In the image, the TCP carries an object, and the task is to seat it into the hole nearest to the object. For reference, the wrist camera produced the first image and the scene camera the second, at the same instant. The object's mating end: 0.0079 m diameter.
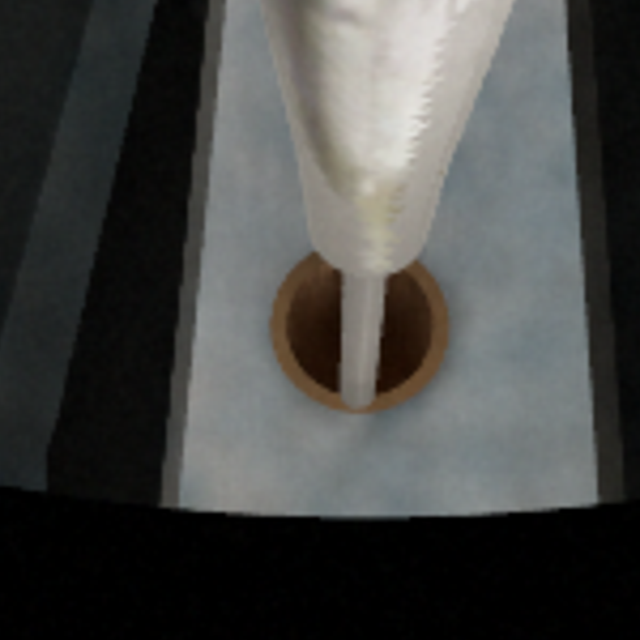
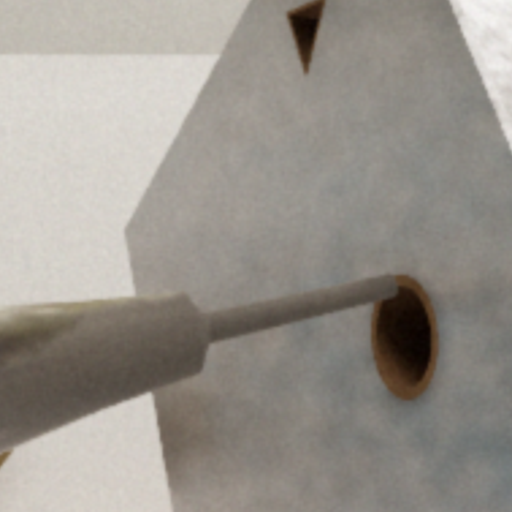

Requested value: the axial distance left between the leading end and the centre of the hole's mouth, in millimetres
2.2 mm
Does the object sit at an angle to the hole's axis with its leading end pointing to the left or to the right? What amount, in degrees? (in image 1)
0 degrees
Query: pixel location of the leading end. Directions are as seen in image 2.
[391, 285]
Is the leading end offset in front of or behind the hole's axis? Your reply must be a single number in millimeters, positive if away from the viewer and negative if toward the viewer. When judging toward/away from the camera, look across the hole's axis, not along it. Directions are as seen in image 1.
-4.8
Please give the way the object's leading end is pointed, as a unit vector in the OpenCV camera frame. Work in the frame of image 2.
[0.88, -0.13, 0.45]
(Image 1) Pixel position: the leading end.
[357, 392]
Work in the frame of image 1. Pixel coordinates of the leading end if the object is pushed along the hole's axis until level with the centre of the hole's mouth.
[356, 405]
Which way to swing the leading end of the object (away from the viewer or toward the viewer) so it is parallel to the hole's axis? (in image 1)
away
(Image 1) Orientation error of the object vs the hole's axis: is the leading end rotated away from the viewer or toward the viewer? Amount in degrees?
toward, 11 degrees
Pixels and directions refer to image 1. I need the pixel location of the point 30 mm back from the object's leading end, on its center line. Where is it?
[376, 96]
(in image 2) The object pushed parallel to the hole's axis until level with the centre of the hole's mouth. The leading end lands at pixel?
[413, 284]
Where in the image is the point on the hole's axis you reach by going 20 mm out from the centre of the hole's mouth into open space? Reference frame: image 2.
[183, 349]
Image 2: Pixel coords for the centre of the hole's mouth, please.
[402, 336]
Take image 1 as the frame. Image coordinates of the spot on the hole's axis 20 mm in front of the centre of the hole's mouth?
[368, 199]
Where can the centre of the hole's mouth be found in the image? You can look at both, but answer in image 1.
[359, 325]
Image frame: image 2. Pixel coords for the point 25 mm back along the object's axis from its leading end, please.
[96, 353]
